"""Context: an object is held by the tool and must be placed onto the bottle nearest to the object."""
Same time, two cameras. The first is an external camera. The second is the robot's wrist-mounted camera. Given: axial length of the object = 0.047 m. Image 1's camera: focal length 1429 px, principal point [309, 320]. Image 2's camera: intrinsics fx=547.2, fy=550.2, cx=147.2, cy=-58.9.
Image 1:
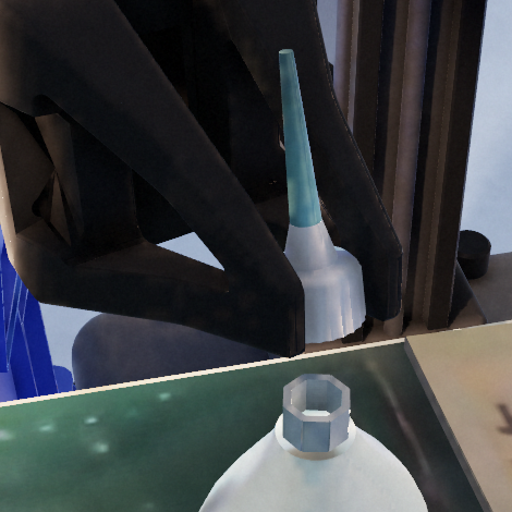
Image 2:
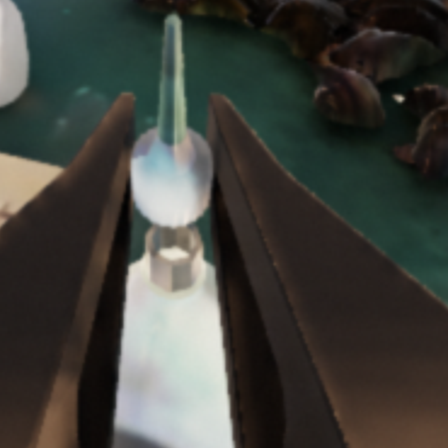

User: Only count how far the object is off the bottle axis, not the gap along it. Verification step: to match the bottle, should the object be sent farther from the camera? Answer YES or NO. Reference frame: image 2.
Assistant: YES
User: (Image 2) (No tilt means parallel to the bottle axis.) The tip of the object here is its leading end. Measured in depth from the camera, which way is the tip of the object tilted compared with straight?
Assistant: Away from the camera
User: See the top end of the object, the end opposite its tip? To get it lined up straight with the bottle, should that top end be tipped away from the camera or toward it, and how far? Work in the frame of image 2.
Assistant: Away from the camera, 15 degrees.
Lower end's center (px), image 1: [317, 321]
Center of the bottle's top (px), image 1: [316, 397]
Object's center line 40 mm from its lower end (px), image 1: [291, 93]
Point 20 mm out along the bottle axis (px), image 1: [319, 311]
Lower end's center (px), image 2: [171, 187]
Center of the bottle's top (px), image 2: [173, 240]
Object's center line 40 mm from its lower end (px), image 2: [172, 50]
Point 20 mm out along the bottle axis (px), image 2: [174, 166]
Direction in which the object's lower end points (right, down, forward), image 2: [0.02, 0.80, 0.60]
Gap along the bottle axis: 16.3 mm
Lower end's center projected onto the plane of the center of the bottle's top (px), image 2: [170, 246]
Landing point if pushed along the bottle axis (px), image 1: [315, 390]
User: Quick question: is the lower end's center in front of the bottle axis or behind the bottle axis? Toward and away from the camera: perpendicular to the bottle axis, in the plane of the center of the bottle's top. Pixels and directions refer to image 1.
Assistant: Behind
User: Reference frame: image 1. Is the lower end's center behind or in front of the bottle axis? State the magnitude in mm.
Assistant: Behind, 1.7 mm
